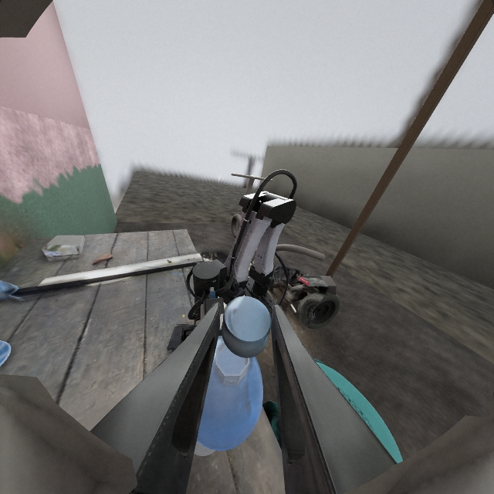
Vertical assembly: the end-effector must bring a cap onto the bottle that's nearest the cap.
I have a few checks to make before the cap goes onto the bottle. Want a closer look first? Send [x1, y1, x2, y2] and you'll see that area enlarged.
[210, 280, 330, 400]
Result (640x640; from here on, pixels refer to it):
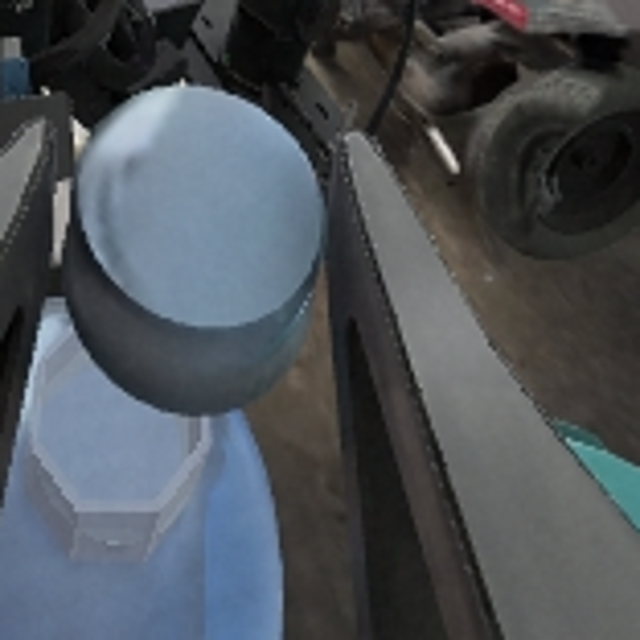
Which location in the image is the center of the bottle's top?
(124,399)
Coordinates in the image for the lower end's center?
(187,266)
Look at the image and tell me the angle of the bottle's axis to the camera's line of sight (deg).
24°
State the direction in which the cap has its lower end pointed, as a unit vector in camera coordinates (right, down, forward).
[-0.15, 0.79, 0.60]
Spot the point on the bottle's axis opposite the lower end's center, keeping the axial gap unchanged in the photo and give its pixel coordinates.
(151,288)
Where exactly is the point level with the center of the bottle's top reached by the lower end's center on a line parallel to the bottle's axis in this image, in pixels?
(156,376)
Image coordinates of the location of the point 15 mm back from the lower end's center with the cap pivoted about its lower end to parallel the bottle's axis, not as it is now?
(207,197)
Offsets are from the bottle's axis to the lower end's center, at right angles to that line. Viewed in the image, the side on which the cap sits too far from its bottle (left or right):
Right
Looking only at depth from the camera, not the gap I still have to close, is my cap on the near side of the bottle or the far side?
It's on the far side.
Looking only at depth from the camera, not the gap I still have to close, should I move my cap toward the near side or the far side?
Toward the near side.
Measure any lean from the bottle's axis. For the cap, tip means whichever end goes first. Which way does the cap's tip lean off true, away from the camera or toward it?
Away
